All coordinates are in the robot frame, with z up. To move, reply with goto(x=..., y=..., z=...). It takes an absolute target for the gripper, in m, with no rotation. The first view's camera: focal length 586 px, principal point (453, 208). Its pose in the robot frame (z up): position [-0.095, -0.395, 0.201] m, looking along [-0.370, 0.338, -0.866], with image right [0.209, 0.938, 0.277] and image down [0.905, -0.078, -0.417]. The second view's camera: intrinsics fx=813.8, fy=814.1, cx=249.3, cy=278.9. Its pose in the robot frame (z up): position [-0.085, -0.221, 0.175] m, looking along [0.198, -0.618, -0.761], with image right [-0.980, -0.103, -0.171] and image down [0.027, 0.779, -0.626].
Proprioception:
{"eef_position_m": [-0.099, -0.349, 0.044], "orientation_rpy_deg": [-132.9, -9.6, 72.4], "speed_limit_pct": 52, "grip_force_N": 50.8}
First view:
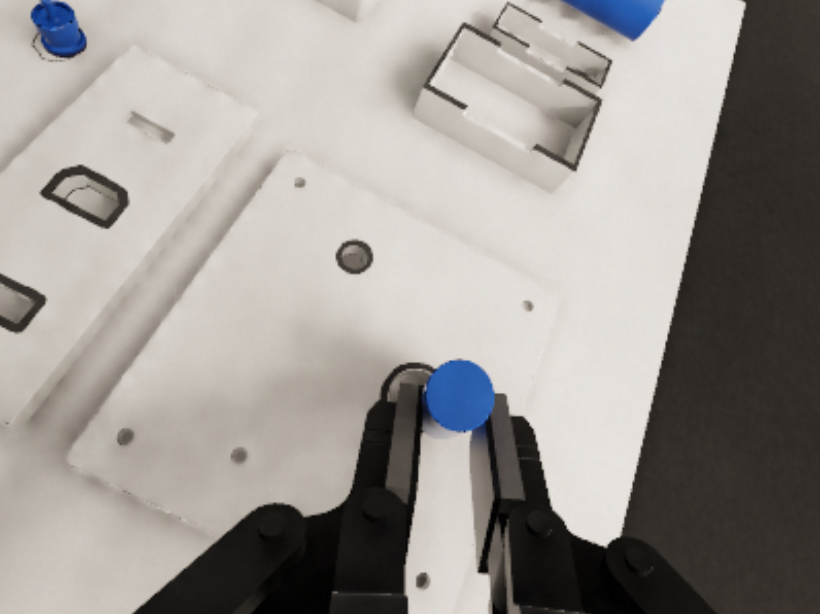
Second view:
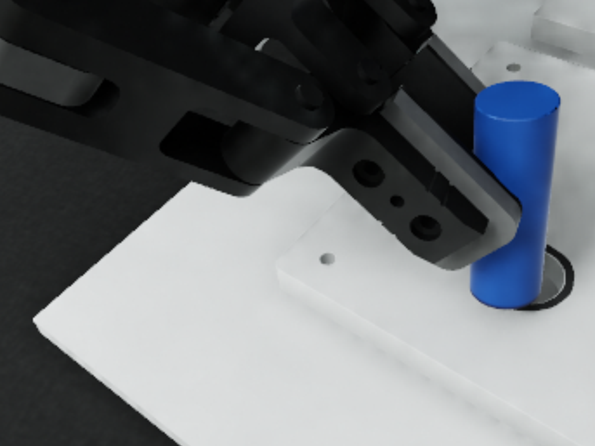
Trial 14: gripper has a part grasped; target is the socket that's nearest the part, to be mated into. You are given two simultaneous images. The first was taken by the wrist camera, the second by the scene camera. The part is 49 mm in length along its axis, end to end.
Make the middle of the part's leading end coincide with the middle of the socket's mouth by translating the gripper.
goto(x=-0.105, y=-0.355, z=0.041)
